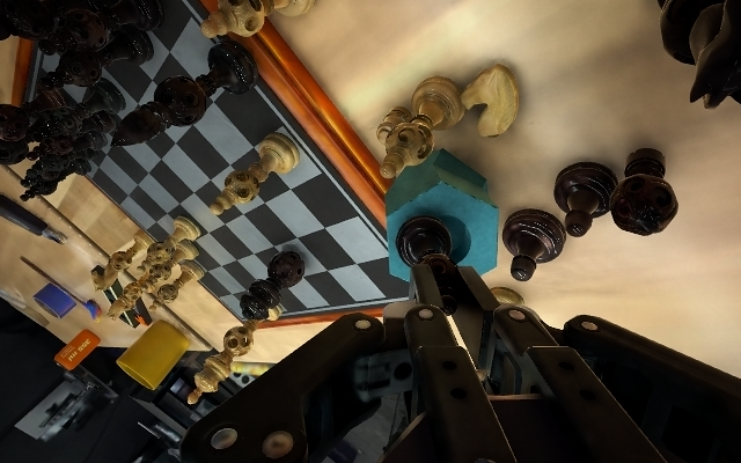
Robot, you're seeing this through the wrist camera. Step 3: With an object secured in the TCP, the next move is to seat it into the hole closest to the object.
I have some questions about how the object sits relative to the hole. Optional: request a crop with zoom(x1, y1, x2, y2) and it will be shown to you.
zoom(360, 160, 520, 320)
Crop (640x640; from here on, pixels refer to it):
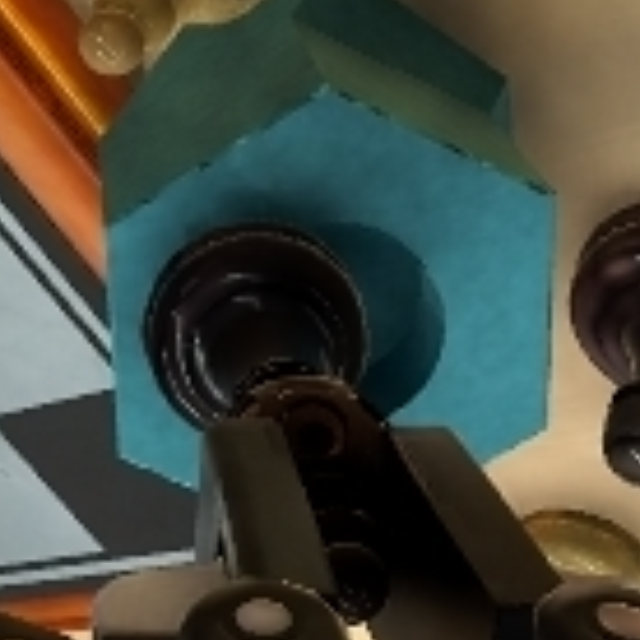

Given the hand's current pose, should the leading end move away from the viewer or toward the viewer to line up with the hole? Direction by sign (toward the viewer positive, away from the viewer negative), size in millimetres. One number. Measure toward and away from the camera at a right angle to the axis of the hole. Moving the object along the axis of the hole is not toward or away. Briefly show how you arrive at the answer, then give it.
Leading end at [250, 323], hole at [331, 331]
Gap along the axis ≈ 2.7 mm
Pushed straight in, it lands at [247, 315]
Its miss has a component of 40.4 px toward the viewer
Scale that way ≈ 7.08 px/mm
Offset = 40.4 / 7.08 = 5.7 mm
So: -5.7

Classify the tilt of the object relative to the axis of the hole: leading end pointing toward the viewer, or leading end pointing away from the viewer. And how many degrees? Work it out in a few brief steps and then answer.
If it were straight, the object would be seen about 24° from end-on
It's seen about 23° from end-on
Its back end leans 24 - 23 = 1° toward the viewer, so its leading end points away from the viewer
So: away, 1°

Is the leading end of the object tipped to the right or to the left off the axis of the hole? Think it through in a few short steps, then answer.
Leading end at [250, 323]
50 mm back along its center line: [314, 511]
If it were straight, that would be at [301, 519]
The difference has a component of 14.5 px to the right
At about 10.05 px/mm, that's 14.5 / 10.05 = 1.4 mm
Its back end leans asin(1.4 / 50) = 2° that way, so its leading end points to the left
So: left

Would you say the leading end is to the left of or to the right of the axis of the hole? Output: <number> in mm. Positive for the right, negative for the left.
-9.5

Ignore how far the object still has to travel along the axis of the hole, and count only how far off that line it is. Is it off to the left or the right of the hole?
left
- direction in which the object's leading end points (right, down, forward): [-0.01, -0.36, 0.93]
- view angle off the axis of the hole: 25°
